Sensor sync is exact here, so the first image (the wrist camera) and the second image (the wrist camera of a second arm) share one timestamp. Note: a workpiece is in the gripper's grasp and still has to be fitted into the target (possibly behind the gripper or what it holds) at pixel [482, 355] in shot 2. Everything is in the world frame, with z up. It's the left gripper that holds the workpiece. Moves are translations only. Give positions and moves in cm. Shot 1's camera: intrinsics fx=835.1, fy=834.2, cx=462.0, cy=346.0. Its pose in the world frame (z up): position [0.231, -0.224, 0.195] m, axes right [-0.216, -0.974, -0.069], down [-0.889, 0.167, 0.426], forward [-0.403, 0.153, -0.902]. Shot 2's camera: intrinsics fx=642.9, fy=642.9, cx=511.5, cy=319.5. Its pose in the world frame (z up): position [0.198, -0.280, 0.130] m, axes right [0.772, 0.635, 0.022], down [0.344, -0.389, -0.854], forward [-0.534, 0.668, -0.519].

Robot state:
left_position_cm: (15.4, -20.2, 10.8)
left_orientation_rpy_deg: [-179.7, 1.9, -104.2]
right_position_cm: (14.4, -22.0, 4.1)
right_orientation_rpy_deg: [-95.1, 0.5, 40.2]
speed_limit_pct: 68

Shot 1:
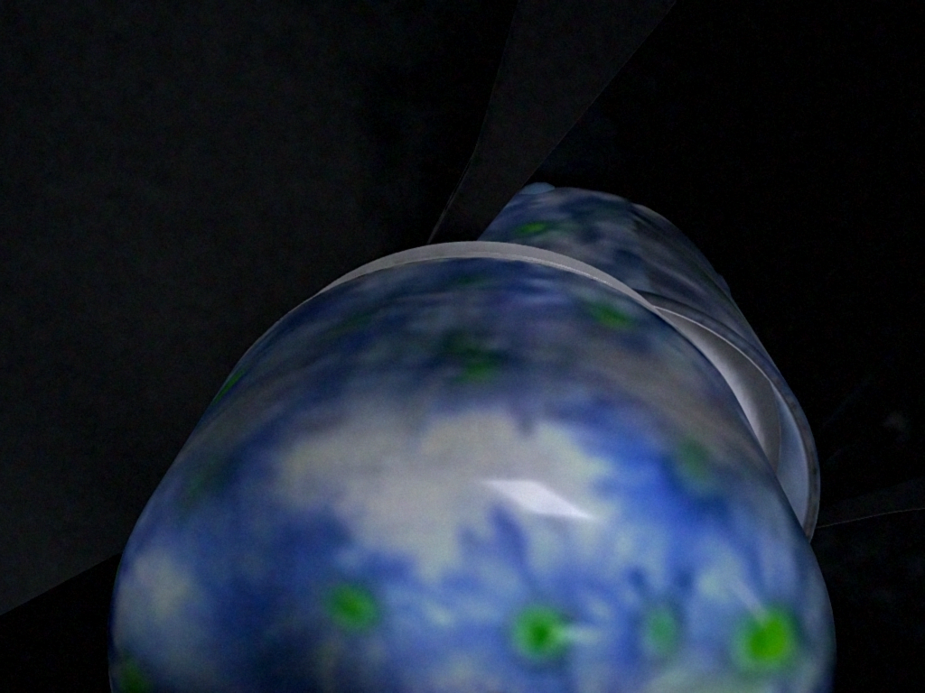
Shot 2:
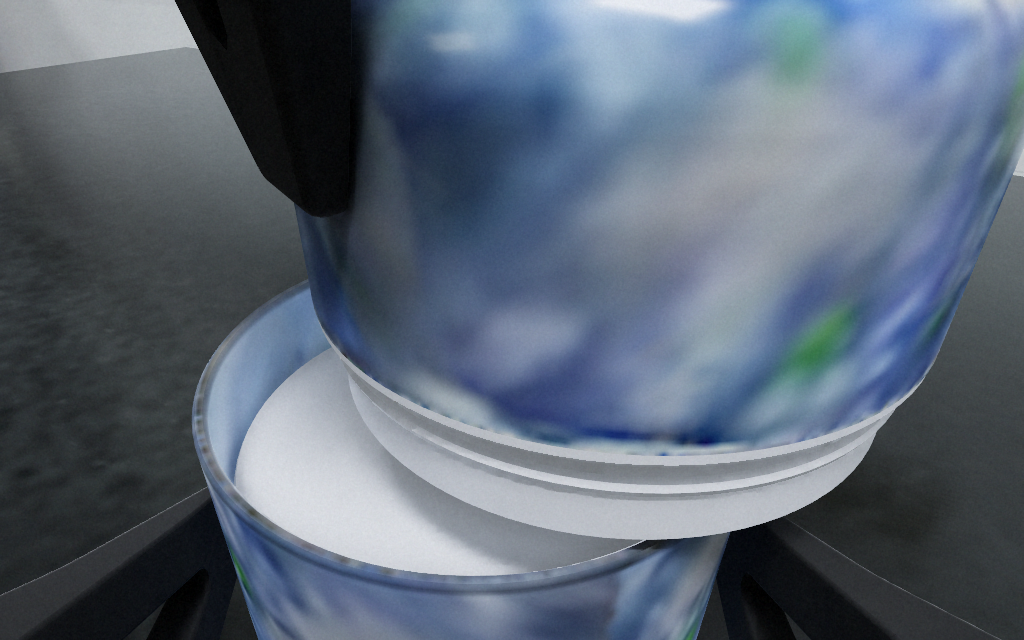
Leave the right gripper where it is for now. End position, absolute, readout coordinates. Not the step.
(14.4, -22.0, 4.1)

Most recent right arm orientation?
[-95.1, 0.5, 40.2]
